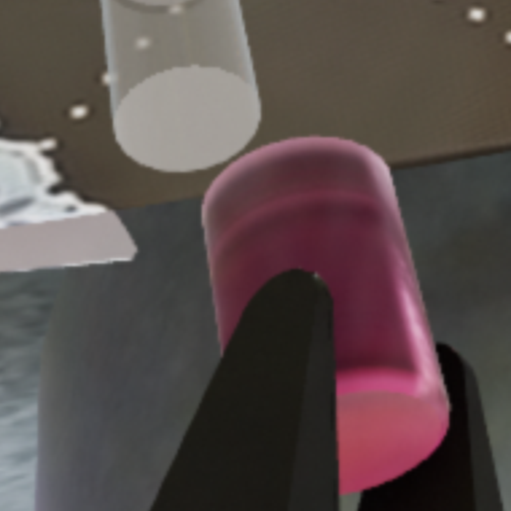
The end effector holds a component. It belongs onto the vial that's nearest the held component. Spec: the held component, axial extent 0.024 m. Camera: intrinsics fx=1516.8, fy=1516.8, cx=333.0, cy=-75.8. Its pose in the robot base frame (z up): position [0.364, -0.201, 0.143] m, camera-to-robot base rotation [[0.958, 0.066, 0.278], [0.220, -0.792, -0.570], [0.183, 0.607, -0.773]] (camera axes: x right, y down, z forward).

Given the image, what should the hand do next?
Tilt the component's tail end 4 degrees closer to the camera, pivoting on its leading end. Move the component 8 mm left and 9 mm closer to the camera. Then push it straight on.
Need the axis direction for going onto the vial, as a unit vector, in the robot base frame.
[0.00, 0.00, -1.00]
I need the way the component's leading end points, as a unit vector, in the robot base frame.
[-0.01, 0.07, -1.00]
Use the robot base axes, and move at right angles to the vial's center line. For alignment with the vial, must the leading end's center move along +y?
yes
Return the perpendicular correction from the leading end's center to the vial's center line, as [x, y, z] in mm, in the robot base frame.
[-10.4, 6.1, 0.0]
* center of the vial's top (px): [187, 120]
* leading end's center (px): [297, 200]
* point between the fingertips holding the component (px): [367, 303]
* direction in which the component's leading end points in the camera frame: [-0.18, -0.66, 0.73]
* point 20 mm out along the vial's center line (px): [216, 309]
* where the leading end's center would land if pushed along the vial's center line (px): [291, 173]
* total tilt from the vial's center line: 4 degrees
